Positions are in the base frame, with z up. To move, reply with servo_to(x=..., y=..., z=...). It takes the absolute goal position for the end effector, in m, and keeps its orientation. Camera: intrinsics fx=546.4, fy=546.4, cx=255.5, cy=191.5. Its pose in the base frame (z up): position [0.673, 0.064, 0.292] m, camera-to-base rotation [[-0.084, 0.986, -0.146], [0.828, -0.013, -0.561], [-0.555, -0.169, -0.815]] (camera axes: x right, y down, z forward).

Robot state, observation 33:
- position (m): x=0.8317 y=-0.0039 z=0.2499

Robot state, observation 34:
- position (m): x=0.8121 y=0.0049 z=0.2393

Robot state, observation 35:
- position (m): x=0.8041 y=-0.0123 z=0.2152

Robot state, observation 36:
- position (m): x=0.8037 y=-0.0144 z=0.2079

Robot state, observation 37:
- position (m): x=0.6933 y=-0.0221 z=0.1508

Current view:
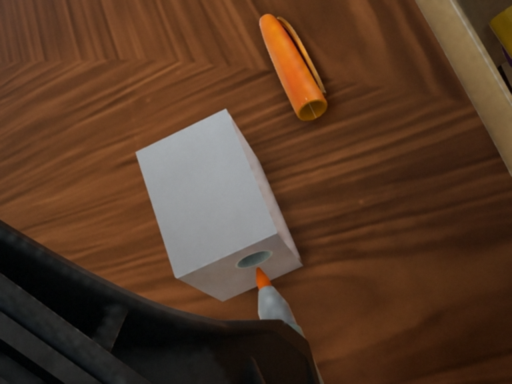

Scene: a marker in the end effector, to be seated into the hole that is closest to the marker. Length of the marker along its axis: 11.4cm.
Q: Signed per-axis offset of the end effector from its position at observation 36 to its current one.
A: x=-0.1104 y=-0.0077 z=-0.0571

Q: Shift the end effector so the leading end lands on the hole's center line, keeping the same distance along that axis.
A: servo_to(x=0.6930, y=-0.0216, z=0.1522)
